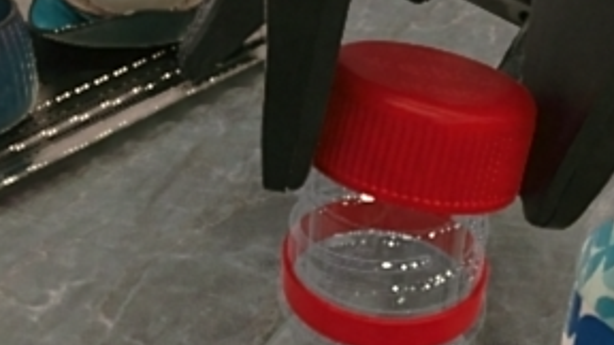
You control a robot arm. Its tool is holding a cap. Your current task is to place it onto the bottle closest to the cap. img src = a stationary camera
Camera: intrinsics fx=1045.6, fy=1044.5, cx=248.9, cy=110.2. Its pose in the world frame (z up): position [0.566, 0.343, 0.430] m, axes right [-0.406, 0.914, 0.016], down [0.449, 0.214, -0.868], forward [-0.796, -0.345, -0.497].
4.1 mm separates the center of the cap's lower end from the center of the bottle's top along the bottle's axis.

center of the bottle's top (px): (391, 183)
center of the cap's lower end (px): (407, 163)
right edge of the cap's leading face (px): (517, 189)
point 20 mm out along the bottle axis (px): (405, 48)
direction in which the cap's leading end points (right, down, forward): [-0.17, 0.92, 0.35]
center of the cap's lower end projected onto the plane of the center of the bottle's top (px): (404, 189)
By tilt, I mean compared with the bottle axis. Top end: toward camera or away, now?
away
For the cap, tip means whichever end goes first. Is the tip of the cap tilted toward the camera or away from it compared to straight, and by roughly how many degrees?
Toward the camera, 11°
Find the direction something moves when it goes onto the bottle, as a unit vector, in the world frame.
[0.00, 0.00, -1.00]
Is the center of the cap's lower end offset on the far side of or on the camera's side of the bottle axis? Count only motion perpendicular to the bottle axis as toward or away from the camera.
camera's side
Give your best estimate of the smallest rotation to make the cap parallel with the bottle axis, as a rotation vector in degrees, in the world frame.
[5, 12, 0]
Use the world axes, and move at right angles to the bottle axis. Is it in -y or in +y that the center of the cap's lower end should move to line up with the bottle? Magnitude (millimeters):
-y, 2.1 mm
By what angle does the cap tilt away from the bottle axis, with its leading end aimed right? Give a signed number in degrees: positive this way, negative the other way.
-7
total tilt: 13°
